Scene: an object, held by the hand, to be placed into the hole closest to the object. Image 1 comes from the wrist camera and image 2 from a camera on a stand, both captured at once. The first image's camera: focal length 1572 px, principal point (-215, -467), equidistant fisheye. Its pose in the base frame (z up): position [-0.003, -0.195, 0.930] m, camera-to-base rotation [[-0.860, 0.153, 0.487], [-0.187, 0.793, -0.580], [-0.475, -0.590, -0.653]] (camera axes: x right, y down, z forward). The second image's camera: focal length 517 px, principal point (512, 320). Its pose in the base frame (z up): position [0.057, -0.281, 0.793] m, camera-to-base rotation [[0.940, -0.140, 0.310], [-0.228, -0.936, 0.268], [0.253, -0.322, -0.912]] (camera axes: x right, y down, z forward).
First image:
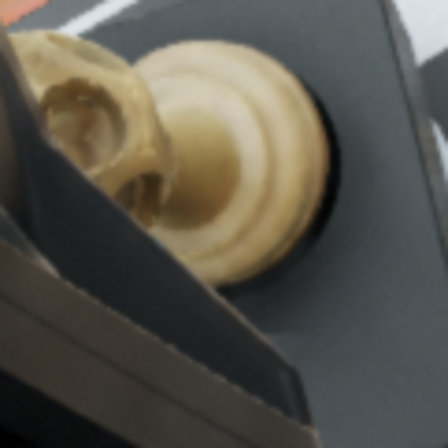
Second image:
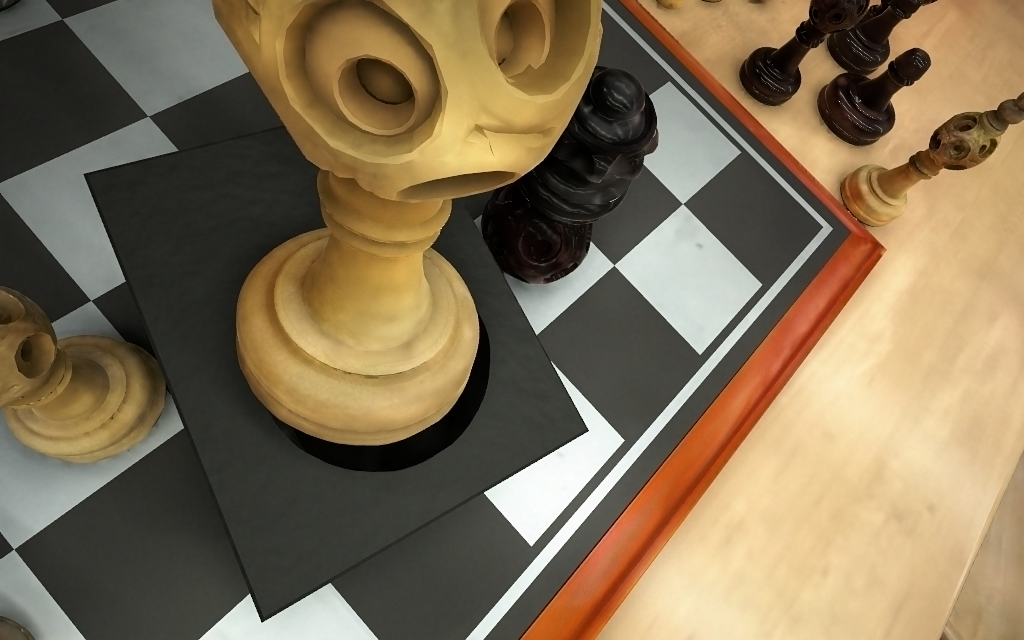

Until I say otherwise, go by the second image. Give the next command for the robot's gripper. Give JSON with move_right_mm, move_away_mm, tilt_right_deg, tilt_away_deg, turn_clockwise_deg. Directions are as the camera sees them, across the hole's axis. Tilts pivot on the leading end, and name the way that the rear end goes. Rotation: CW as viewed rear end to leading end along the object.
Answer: {"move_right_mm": 2.9, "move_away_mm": 0.0, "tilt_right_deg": -6, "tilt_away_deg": -16, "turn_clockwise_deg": 0}
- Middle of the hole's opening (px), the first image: (208, 175)
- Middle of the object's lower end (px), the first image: (213, 165)
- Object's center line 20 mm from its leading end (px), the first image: (154, 164)
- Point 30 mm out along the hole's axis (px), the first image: (152, 120)
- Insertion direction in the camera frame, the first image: [0.47, 0.59, 0.65]
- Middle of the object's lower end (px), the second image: (364, 341)
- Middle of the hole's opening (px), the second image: (381, 353)
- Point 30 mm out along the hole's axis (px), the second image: (386, 290)
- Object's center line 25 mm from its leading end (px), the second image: (385, 237)
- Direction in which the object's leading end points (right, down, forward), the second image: [-0.32, 0.56, 0.76]
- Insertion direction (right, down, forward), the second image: [-0.25, 0.32, 0.91]
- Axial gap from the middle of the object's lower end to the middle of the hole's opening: 8 mm
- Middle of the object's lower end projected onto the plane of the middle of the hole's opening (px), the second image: (364, 353)
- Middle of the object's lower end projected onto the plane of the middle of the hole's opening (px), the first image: (226, 178)
